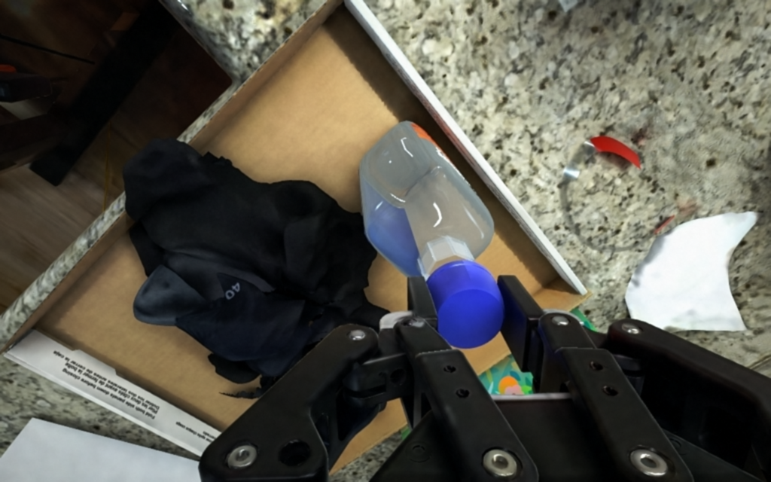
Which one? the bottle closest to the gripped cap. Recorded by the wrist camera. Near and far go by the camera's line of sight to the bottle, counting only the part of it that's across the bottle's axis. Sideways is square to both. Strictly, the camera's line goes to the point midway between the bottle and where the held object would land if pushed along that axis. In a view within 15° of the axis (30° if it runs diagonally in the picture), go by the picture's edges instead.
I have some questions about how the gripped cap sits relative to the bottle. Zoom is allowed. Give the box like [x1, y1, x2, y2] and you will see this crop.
[400, 220, 530, 350]
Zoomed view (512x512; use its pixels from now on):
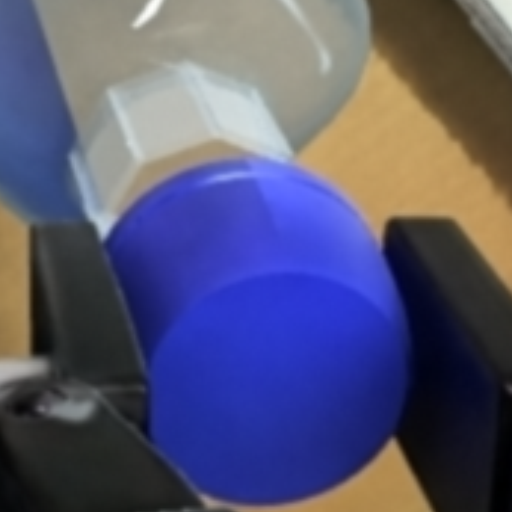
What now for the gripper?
Swing the gripped cap's rear end 9.1° to the far side, pivoting on its leading end. Then slide it straight on.
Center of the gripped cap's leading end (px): (232, 291)
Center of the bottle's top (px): (204, 225)
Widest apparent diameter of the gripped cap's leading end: 298 px
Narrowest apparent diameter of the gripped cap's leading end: 260 px
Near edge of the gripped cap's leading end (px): (176, 167)
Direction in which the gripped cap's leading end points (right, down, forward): [-0.03, -0.32, 0.95]
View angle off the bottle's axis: 34.9°
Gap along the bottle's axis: 14.0 mm
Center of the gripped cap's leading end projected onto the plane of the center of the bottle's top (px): (201, 223)
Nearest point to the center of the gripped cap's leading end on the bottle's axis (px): (235, 294)
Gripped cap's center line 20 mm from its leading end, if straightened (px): (284, 408)
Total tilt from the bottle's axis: 9.1°
